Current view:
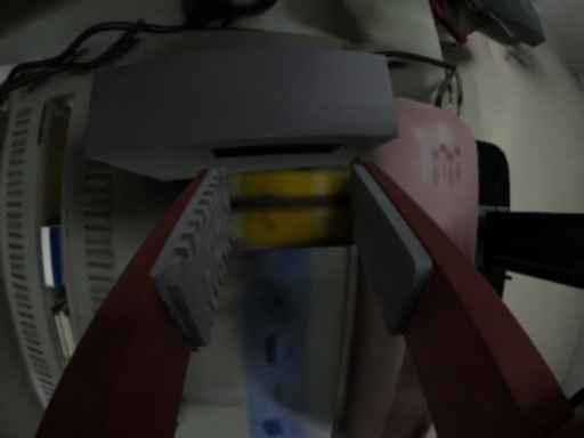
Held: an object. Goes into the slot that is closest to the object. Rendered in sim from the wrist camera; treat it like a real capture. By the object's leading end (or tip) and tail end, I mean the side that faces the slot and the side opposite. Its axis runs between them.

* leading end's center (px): (288,171)
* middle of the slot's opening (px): (275,150)
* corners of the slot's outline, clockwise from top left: (207,148), (344,143), (331,153), (215,158)
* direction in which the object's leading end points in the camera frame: [-0.07, -1.00, 0.03]
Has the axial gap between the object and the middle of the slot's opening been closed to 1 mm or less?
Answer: no
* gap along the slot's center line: 6.8 mm
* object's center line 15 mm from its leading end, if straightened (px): (291,222)
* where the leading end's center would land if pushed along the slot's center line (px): (286,149)
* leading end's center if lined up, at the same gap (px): (277,172)
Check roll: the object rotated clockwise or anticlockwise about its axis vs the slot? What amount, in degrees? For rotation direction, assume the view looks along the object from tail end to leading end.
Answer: 8.6° anticlockwise
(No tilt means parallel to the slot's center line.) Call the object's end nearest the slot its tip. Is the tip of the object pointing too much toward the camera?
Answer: No
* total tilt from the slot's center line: 4.0°
